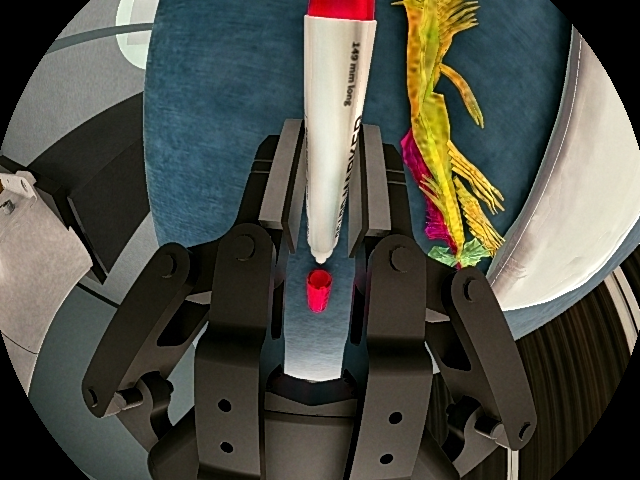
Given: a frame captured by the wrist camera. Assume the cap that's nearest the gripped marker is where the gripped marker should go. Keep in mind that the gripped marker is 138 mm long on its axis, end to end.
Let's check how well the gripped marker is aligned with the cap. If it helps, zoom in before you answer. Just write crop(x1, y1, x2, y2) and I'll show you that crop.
crop(270, 220, 370, 320)
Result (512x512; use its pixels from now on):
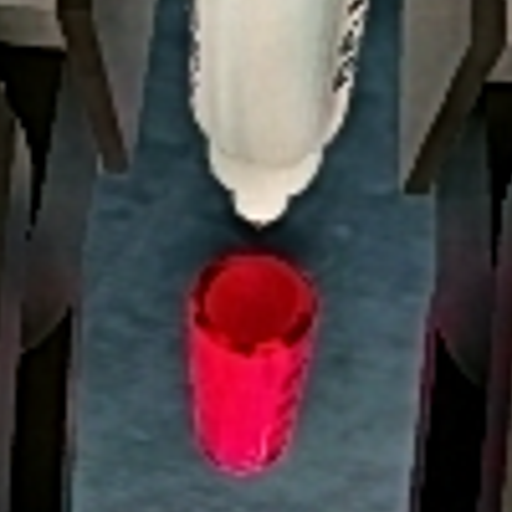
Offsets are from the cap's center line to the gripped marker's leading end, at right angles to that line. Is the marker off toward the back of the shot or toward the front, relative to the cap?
Toward the back
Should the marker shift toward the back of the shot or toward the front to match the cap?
Toward the front
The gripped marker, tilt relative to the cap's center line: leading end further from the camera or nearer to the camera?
Further
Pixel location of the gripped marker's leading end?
(258, 221)
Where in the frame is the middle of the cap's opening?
(252, 302)
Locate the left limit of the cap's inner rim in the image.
(204, 299)
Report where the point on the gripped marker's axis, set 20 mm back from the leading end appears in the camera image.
(264, 149)
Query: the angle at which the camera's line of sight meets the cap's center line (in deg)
33
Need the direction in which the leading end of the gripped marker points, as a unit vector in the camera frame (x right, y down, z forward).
[-0.03, 0.48, 0.87]
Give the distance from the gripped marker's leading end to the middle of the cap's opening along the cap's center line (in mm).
14.3
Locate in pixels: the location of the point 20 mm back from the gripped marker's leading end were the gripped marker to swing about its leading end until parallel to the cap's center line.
(266, 112)
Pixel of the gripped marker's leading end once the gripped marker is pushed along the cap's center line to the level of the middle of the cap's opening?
(253, 285)
